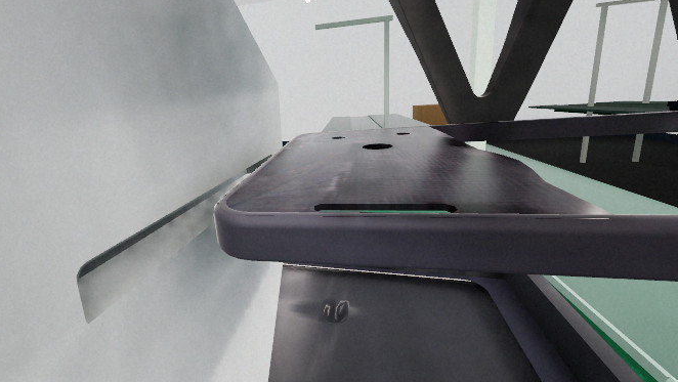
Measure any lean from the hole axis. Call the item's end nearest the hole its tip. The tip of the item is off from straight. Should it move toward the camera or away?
away

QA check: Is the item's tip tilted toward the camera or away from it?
The tip is tilted 3° toward the camera.

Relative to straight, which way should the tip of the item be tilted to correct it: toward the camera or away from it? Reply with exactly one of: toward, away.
away

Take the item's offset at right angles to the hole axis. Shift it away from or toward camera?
Toward

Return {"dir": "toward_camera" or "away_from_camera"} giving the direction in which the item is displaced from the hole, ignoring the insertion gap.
{"dir": "away_from_camera"}

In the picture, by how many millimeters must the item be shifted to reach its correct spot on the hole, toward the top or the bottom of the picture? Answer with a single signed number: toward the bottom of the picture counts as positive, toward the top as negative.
+8.3 mm

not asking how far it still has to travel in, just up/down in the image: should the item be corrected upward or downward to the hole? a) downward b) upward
a

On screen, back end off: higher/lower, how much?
Higher, 2°

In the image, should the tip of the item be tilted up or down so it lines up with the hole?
up
